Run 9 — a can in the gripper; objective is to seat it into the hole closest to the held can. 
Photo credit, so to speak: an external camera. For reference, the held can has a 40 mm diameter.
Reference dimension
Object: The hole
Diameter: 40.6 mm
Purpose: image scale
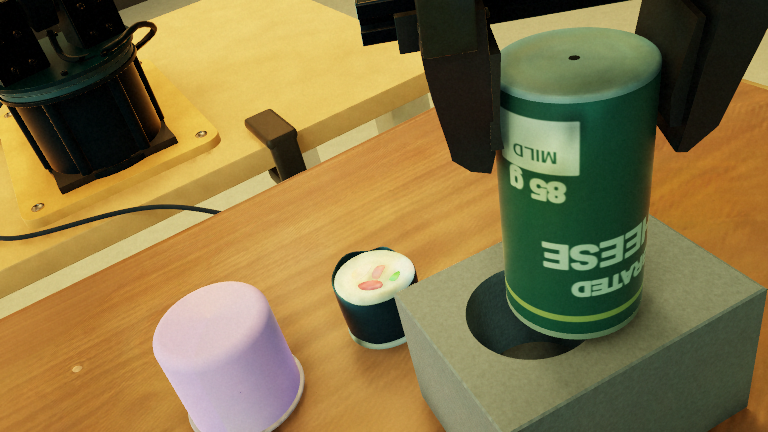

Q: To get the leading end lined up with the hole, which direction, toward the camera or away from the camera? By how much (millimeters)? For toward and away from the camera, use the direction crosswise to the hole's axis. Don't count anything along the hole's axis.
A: Toward, 4 mm

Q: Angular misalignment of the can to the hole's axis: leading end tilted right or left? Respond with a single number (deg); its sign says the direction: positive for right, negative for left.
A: -3

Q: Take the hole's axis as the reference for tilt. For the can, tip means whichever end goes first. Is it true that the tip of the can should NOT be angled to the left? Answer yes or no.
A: yes

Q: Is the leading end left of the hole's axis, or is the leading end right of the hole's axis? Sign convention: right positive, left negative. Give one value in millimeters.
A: 13

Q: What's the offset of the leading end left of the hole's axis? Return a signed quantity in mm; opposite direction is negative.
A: -13

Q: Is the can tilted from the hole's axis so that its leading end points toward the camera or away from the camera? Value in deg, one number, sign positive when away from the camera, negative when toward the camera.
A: -1
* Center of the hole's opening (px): (530, 308)
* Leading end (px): (572, 292)
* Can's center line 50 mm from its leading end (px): (572, 154)
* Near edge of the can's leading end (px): (578, 341)
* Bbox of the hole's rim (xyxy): [465, 265, 599, 359]
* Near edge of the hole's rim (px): (533, 359)
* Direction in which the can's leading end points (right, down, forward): [0.16, 0.80, 0.58]
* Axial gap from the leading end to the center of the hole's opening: 2 mm
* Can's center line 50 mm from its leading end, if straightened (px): (563, 156)
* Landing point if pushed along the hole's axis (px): (572, 297)
